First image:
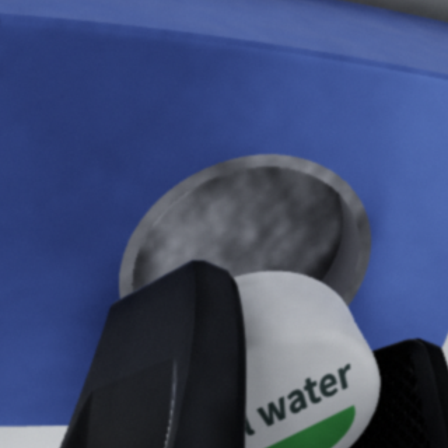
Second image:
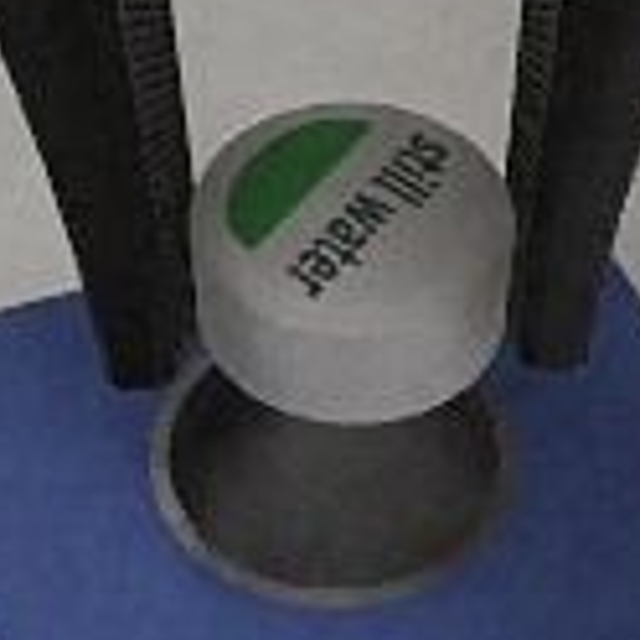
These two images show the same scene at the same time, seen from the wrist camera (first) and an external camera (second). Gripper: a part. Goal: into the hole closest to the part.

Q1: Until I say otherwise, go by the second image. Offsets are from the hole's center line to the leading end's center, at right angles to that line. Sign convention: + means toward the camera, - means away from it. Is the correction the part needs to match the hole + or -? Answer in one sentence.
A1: The correction is +.
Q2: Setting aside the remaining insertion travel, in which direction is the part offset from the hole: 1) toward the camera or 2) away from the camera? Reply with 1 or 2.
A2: 2
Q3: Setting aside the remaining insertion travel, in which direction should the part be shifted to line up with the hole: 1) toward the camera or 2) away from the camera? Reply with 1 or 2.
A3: 1
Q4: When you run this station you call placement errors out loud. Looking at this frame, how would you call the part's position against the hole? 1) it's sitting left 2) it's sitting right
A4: 2
